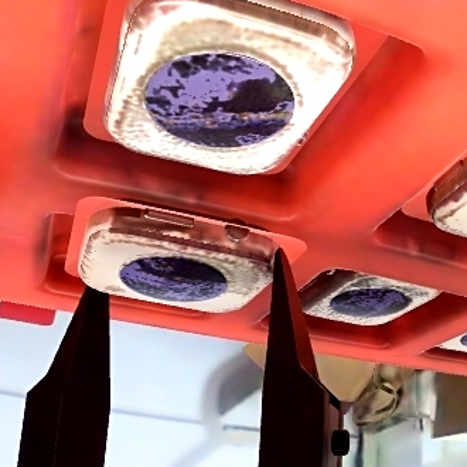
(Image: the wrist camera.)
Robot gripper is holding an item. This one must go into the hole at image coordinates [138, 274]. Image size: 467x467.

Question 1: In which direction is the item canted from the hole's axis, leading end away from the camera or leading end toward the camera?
Away
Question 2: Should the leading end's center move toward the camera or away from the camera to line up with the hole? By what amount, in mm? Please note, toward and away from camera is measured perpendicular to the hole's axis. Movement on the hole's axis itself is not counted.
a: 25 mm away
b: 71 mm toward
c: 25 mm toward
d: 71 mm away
a
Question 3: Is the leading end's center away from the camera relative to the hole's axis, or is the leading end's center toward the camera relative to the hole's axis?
Toward
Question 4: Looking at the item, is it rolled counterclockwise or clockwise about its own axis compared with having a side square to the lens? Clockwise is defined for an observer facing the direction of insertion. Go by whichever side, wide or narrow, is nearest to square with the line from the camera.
Clockwise
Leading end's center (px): (177, 244)
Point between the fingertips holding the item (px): (184, 262)
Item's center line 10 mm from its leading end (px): (173, 281)
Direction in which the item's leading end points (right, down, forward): [0.15, -0.92, 0.37]
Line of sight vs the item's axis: 63°
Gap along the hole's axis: 1 mm
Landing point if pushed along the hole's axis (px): (177, 239)
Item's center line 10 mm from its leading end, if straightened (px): (173, 282)
